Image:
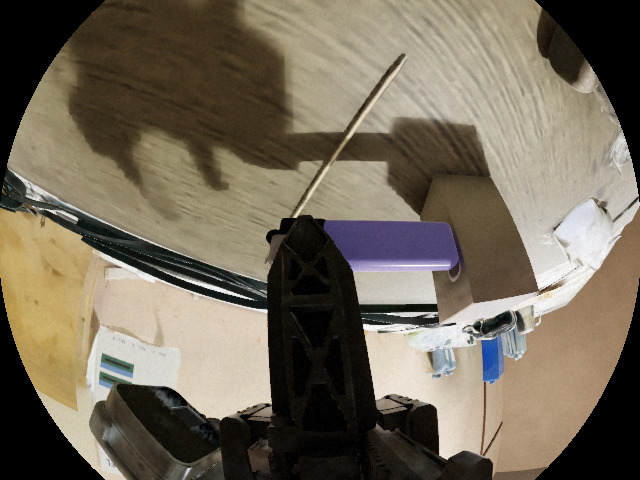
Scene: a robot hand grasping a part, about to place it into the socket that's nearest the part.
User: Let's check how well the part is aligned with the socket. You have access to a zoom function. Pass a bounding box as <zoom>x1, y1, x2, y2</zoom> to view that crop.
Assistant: <zoom>300, 150, 500, 350</zoom>
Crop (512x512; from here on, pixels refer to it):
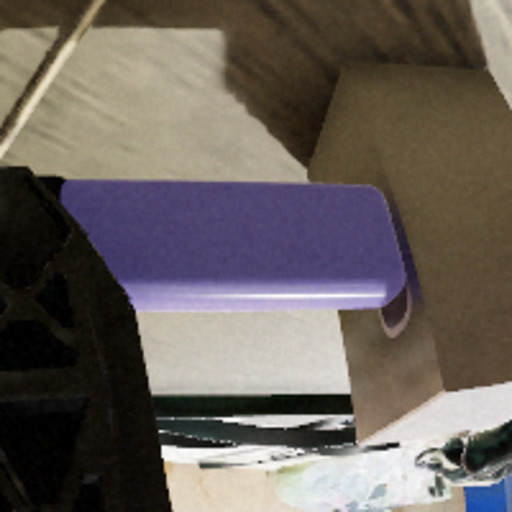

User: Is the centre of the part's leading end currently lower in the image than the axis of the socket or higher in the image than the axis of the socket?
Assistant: Higher

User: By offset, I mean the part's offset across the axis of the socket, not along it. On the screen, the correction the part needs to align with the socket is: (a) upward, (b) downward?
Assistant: (b) downward

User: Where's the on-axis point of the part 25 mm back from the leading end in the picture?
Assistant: (262, 244)

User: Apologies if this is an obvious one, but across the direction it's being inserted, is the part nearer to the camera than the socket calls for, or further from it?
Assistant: nearer

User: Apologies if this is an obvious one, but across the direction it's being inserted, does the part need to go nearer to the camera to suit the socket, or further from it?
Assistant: further

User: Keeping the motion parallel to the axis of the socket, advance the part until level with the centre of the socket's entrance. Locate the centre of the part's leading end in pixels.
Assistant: (397, 244)

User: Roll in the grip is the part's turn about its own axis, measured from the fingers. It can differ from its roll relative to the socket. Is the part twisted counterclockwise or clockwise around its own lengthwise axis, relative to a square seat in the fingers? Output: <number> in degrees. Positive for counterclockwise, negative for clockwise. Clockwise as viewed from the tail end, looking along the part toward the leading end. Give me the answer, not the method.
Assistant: -3

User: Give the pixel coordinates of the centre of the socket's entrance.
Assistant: (385, 268)

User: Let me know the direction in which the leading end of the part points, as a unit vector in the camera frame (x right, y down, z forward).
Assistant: [1.00, 0.01, -0.07]

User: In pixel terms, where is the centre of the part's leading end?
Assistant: (389, 245)

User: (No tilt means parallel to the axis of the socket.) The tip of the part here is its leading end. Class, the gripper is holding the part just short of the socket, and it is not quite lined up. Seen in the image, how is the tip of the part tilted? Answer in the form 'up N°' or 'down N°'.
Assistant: down 2°

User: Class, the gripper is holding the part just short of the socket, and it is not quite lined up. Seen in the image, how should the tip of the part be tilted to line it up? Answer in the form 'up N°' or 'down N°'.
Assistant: up 2°

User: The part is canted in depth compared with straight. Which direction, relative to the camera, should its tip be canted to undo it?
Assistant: Toward the camera

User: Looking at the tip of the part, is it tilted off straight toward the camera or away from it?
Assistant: Away

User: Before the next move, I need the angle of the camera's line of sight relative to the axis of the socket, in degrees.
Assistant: 64

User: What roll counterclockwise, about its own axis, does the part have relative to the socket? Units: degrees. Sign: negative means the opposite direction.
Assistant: -3
